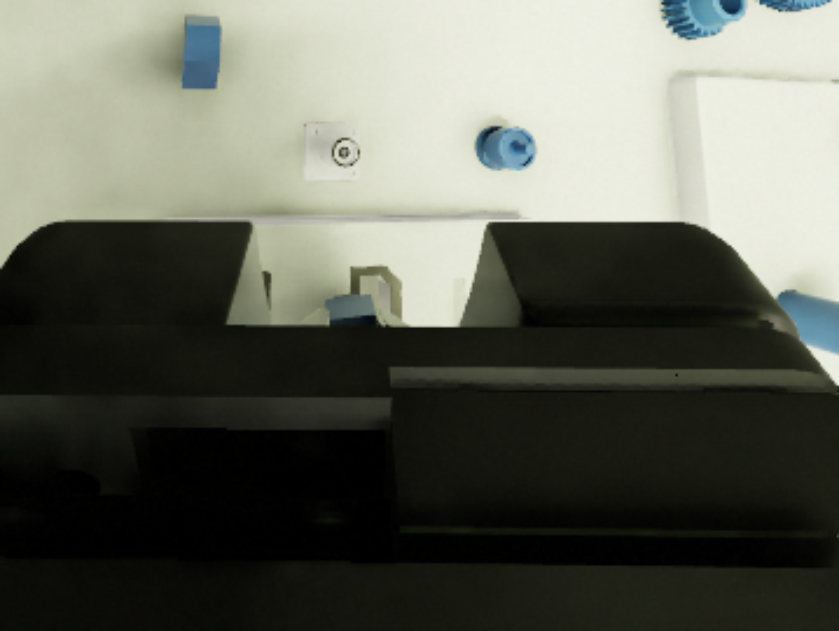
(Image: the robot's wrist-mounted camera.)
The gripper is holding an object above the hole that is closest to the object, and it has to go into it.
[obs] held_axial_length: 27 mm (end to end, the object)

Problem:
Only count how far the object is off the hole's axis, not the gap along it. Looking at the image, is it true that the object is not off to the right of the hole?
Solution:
Yes
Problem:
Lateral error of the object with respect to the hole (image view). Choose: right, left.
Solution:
Left
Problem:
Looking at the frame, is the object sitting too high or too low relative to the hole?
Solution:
Too low
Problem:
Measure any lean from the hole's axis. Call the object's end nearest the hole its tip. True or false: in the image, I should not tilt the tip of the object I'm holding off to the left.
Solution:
False
